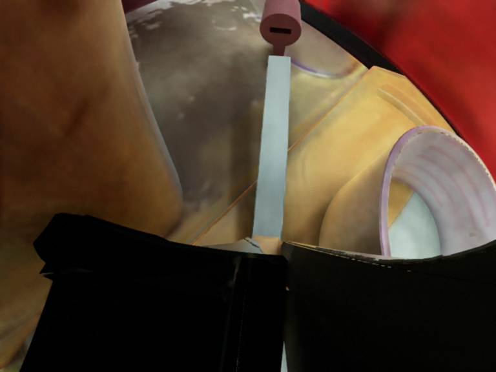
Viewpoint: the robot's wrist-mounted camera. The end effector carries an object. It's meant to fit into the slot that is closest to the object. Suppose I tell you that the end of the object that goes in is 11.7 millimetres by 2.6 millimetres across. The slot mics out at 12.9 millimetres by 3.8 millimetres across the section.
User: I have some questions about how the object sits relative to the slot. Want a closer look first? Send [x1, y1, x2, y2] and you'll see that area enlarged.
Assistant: [230, 20, 350, 140]
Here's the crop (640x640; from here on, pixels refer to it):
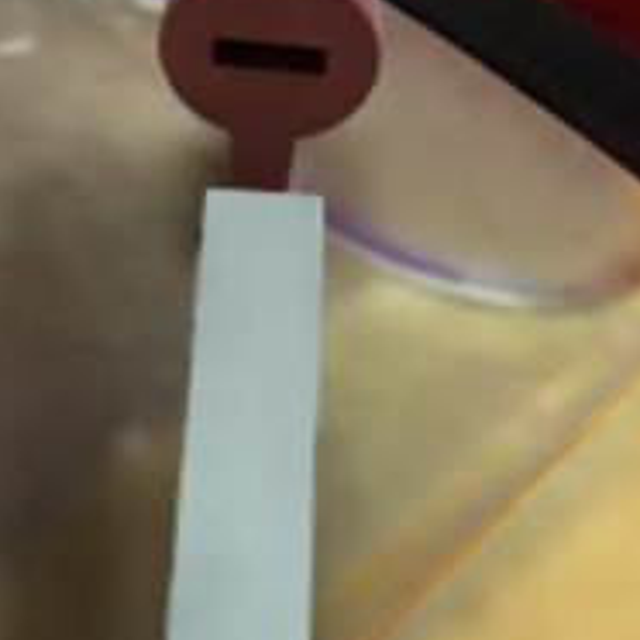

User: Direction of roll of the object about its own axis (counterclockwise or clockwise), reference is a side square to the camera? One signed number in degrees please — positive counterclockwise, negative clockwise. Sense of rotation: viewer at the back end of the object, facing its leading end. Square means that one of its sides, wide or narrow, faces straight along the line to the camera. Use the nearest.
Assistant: 0
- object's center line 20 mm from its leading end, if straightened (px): (251, 331)

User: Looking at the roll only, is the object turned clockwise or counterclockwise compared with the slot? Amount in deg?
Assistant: 2° counterclockwise

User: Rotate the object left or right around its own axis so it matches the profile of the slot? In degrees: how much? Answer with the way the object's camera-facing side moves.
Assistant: 2° right
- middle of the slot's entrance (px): (269, 56)

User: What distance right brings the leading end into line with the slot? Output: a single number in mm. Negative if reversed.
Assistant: -0.5
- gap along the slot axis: 24.6 mm
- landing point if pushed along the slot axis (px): (272, 72)
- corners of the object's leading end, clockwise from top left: (202, 186), (323, 193), (321, 210), (203, 203)

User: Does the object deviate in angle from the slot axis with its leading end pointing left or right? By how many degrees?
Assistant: 1° left

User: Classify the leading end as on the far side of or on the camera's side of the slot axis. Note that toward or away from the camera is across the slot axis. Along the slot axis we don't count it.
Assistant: far side

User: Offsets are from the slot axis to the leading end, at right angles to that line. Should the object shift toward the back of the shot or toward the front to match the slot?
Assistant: Toward the front
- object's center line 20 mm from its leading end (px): (254, 355)

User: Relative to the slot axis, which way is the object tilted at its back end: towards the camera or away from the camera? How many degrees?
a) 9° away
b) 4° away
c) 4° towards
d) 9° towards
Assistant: a

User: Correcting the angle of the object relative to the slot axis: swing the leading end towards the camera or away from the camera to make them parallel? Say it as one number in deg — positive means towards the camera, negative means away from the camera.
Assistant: -9
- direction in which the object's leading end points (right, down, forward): [0.10, -0.97, 0.20]
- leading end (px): (262, 198)
